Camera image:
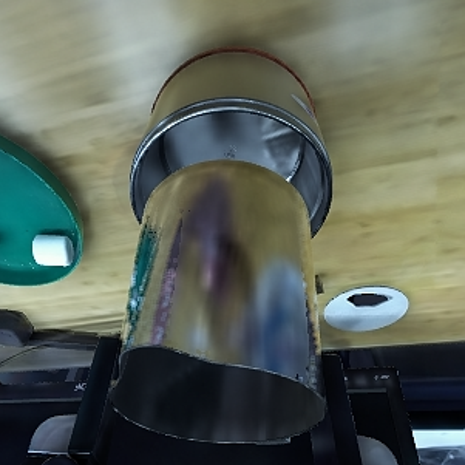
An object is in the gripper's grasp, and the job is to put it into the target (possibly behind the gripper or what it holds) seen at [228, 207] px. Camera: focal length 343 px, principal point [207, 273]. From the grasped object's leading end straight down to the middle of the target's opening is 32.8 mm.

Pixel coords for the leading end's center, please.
[224, 232]
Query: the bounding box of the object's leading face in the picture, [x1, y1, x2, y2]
[143, 158, 309, 284]
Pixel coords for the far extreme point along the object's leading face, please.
[222, 284]
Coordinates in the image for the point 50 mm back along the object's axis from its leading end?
[220, 319]
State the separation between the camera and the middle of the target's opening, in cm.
20.0 cm
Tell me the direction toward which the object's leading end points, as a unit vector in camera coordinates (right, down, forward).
[0.07, -0.75, 0.65]
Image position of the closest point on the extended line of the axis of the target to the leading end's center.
[227, 248]
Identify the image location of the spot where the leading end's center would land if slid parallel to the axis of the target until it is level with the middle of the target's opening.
[226, 191]
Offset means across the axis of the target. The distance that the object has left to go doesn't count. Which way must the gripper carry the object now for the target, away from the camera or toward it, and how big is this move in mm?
Away from the camera, 10.9 mm.
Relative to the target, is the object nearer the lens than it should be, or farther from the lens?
Nearer
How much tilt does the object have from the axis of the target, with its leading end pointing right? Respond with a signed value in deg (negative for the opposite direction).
0
